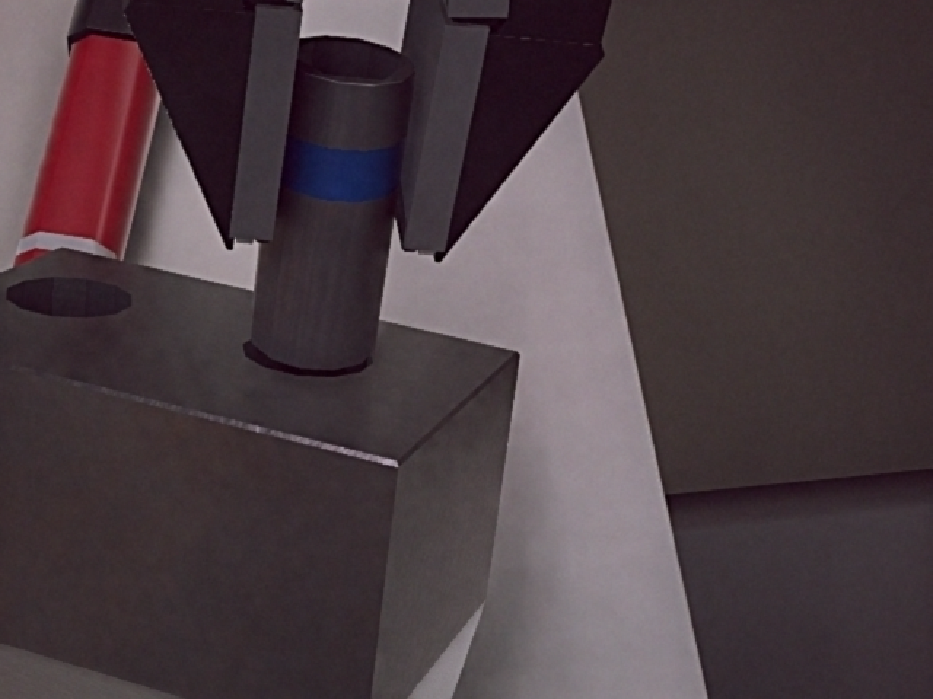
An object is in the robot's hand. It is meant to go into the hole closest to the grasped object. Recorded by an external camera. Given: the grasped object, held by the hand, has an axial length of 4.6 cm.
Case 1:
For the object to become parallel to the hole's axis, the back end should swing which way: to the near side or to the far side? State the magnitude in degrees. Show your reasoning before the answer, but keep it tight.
If it were straight, the object would be seen about 71° from end-on
It's seen about 62° from end-on
Its back end leans 71 - 62 = 9° to the near side, so its leading end points to the far side
Final answer: 9° to the far side

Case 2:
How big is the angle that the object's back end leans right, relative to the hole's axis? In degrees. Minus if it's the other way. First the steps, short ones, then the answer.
Leading end at [311, 339]
30 mm back along its center line: [335, 161]
If it were straight, that would be at [330, 151]
The difference has a component of 5.5 px right
At about 6.78 px/mm, that's 5.5 / 6.78 = 0.8 mm
Its back end leans asin(0.8 / 30) = 2° that way, so its leading end points left
Final answer: 2

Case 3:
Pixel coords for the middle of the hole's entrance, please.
[307, 353]

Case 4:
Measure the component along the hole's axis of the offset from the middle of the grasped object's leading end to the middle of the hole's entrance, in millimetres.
3.2

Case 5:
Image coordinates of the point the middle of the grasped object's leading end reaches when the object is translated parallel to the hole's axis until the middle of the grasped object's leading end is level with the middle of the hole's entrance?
[310, 359]

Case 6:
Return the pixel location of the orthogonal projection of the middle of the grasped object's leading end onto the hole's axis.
[309, 334]

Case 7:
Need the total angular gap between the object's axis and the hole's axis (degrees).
9
